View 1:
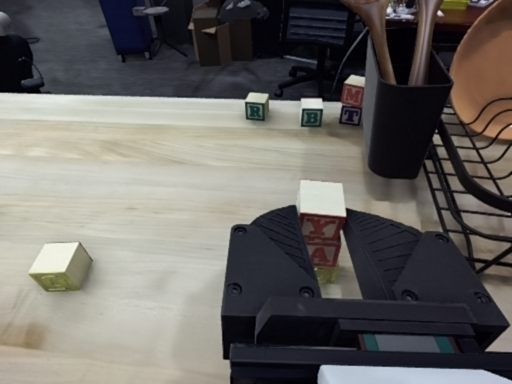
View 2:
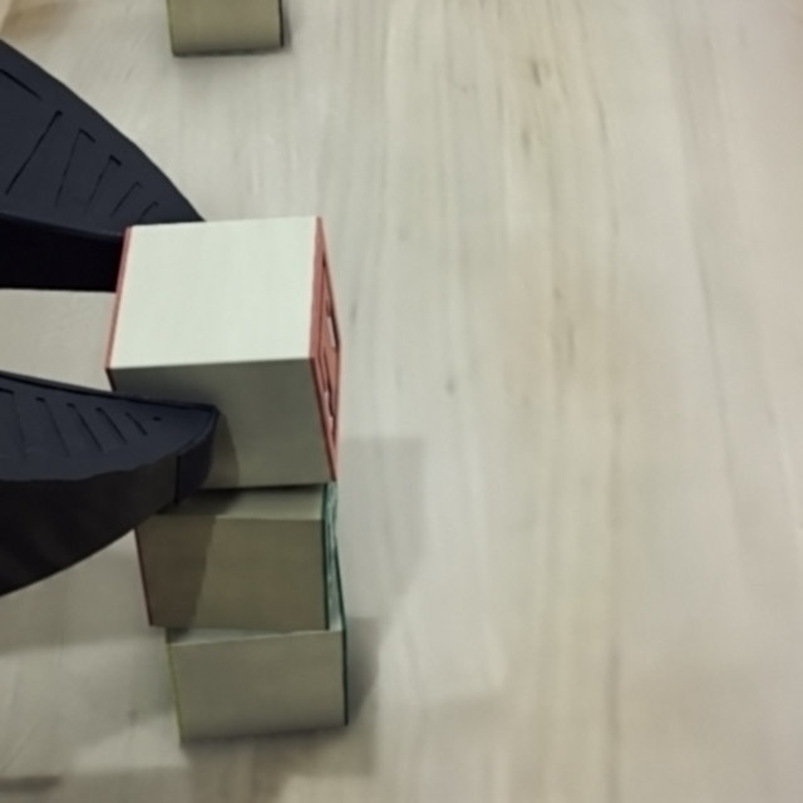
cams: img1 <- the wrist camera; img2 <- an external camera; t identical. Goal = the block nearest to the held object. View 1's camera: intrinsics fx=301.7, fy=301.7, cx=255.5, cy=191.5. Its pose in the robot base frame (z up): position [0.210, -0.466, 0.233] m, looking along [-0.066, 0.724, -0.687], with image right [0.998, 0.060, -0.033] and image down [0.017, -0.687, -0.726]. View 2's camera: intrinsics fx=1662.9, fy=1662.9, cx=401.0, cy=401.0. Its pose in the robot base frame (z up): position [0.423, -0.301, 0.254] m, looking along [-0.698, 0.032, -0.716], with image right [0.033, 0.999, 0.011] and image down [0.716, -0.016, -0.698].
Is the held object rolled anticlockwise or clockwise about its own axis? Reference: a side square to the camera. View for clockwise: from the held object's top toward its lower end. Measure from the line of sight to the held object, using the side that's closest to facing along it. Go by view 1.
anticlockwise
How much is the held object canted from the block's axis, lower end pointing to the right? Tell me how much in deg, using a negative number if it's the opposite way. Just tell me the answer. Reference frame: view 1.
-5
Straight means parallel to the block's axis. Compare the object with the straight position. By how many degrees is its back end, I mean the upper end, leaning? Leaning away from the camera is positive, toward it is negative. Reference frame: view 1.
-5°
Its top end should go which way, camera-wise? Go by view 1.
Away from the camera.
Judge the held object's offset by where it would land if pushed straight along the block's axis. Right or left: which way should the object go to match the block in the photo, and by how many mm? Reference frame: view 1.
Right, 4 mm
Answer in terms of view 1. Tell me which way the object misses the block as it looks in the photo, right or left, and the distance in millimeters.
Left, 4 millimeters
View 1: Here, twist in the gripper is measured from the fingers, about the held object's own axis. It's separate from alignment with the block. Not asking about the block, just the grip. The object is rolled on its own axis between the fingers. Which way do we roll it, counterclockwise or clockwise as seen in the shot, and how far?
Counterclockwise, 4°
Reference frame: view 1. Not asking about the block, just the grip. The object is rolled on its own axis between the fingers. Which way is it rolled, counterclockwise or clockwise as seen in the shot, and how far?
Clockwise, 4°
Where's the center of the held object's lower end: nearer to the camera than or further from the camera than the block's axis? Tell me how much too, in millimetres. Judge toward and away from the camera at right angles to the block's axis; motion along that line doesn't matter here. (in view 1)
further, 1 mm
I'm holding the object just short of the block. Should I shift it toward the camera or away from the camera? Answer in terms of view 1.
I should shift it toward the camera.
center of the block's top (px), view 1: (319, 226)
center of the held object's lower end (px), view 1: (314, 222)
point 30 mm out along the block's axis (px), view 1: (324, 197)
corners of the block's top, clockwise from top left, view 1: (300, 210), (338, 212), (342, 244), (299, 241)
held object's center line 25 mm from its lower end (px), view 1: (321, 200)
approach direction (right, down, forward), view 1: [0.03, 0.73, 0.69]
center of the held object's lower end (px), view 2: (246, 415)
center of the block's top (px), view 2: (236, 446)
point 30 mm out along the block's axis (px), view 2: (224, 308)
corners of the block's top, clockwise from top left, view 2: (153, 379), (336, 383), (326, 519), (129, 514)
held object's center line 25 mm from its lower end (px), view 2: (220, 307)
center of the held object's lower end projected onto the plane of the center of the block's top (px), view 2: (247, 428)
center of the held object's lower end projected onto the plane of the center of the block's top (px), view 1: (314, 224)
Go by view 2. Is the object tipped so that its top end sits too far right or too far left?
left
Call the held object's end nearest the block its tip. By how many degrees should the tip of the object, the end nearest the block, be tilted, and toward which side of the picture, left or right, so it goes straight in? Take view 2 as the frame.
6° to the left
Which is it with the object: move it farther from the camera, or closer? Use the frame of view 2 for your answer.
Move it closer to the camera, 4 mm.
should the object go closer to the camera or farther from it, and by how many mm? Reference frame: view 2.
closer to the camera, 4 mm
